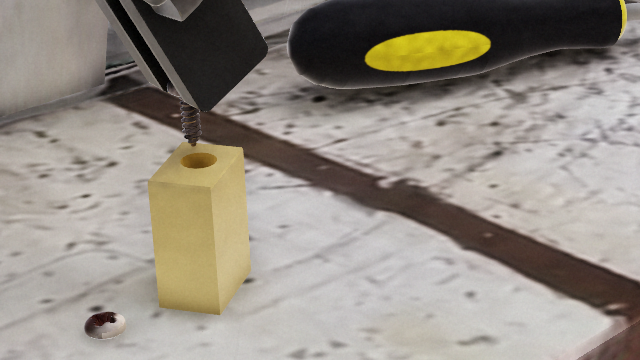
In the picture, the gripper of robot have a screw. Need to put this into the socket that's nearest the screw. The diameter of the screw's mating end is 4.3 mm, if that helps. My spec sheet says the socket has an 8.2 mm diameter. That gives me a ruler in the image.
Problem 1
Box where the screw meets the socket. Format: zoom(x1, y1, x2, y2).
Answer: zoom(140, 80, 250, 190)
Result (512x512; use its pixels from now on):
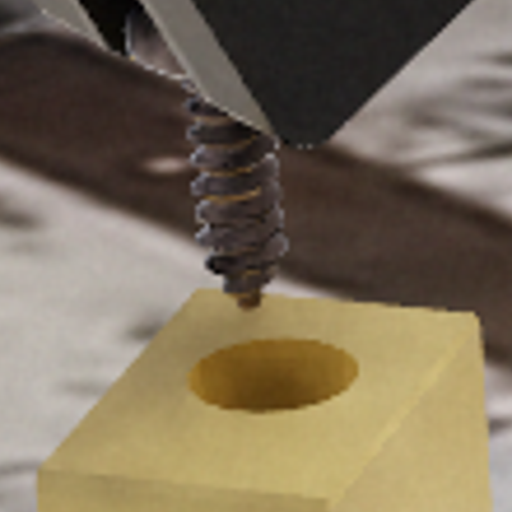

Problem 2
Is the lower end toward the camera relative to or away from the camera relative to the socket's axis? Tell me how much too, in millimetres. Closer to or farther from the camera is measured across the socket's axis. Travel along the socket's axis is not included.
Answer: away, 6 mm

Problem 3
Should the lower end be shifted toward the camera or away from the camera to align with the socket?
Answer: toward
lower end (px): (249, 305)
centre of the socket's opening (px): (273, 374)
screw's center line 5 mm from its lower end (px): (241, 212)
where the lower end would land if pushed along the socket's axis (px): (251, 323)
